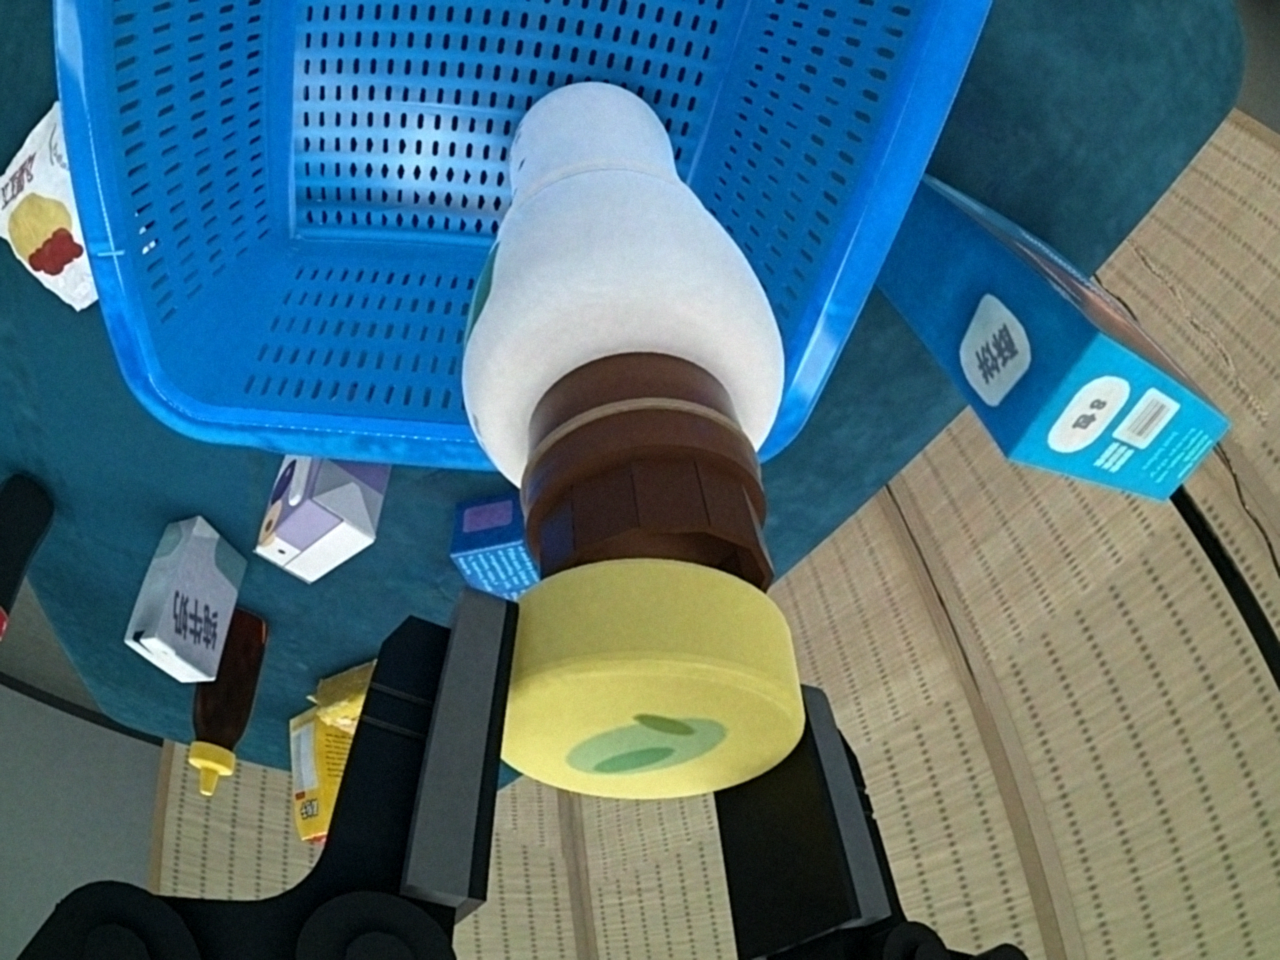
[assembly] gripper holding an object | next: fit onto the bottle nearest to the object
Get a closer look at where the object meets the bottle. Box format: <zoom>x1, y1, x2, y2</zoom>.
<zoom>410, 400, 870, 860</zoom>
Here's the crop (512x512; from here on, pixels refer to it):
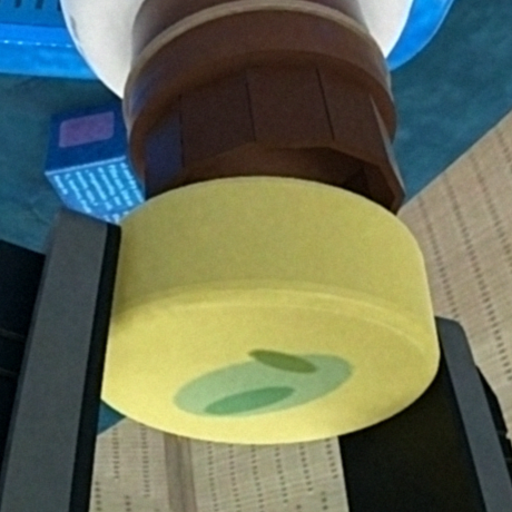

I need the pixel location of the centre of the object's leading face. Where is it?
[259, 279]

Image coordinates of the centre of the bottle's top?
[276, 221]

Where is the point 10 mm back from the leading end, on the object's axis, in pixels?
[259, 351]

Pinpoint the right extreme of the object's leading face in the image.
[421, 267]

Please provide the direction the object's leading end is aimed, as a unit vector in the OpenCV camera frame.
[0.00, -0.65, 0.76]

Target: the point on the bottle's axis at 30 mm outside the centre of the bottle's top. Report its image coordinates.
[310, 447]

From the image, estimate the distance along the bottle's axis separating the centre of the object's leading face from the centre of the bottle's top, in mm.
8.3

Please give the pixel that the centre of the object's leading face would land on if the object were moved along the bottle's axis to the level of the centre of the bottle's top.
[251, 222]

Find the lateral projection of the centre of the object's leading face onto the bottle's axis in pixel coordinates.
[284, 277]

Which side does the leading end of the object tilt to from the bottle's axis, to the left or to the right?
Right

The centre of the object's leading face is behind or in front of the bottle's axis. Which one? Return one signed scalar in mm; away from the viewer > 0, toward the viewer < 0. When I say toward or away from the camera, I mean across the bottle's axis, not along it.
-0.4

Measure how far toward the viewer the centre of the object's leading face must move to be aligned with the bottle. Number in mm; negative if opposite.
-0.4

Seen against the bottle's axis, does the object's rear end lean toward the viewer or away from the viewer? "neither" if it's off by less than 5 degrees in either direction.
Toward

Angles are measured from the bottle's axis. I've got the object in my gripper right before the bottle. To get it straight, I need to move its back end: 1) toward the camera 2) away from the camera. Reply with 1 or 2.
2
